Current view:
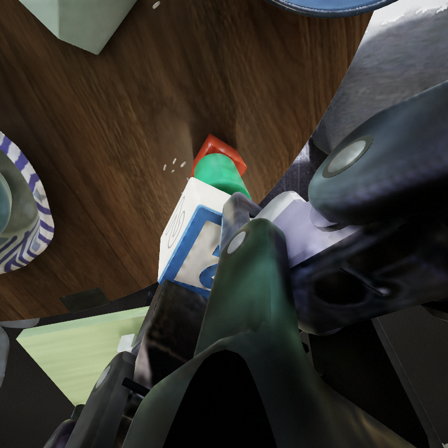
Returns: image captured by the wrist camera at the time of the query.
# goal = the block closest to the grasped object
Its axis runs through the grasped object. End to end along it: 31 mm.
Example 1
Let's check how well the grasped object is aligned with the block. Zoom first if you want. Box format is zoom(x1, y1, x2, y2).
zoom(140, 140, 290, 290)
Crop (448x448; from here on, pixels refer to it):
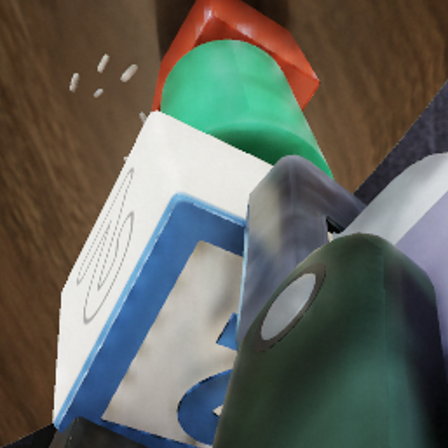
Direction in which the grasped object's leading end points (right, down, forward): [-0.20, -0.44, 0.88]
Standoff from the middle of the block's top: 5 mm

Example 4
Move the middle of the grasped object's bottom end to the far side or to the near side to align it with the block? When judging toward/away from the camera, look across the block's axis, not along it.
Near side
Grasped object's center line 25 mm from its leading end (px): (230, 336)
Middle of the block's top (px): (245, 217)
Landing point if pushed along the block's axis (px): (201, 229)
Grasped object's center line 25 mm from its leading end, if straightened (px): (202, 341)

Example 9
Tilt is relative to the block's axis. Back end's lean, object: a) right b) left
a

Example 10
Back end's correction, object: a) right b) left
b
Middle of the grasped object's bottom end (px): (201, 244)
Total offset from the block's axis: 7 mm
